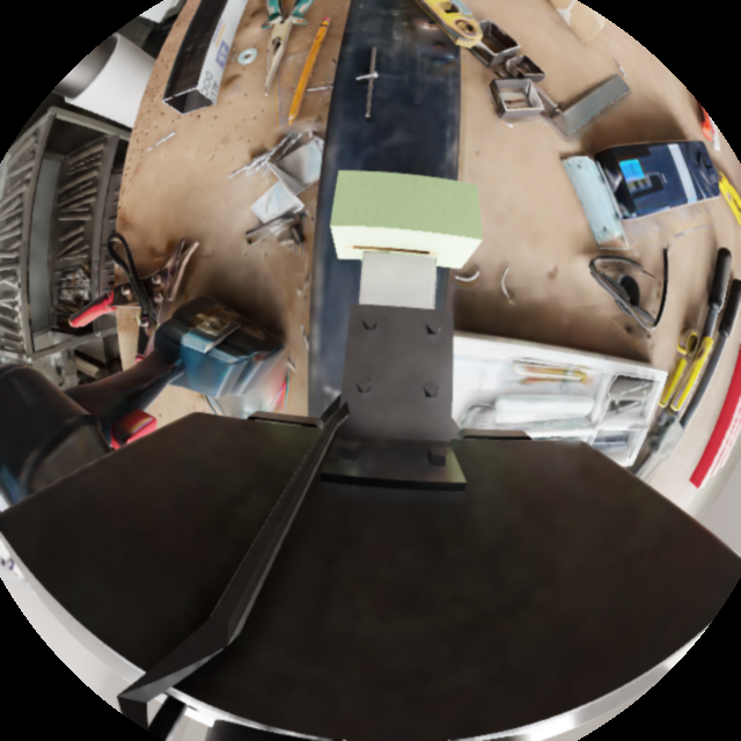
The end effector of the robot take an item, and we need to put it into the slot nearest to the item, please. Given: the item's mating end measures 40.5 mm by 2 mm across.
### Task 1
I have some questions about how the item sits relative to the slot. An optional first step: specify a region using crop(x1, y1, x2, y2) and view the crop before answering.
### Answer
crop(310, 160, 500, 350)
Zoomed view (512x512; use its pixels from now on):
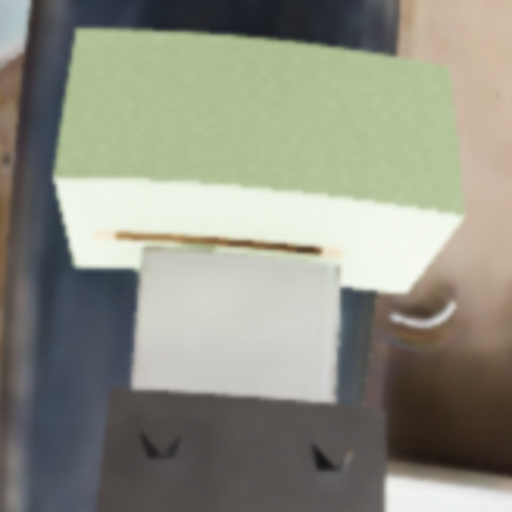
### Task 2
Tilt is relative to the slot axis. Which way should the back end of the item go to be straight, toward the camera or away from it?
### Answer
Toward the camera, by 10°.
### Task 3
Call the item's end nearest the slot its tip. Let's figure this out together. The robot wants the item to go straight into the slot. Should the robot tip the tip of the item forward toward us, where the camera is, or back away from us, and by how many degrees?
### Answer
Back away from us, 10 degrees.
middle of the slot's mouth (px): (219, 241)
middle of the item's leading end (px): (241, 251)
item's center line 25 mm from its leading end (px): (235, 371)
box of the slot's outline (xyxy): [113, 231, 324, 255]
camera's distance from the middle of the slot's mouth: 16.2 cm
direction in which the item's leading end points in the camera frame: [0.06, -0.99, -0.11]
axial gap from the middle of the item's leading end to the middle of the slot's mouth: 1.1 mm
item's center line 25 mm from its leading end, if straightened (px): (236, 366)
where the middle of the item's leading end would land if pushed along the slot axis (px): (241, 246)
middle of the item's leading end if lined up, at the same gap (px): (218, 246)
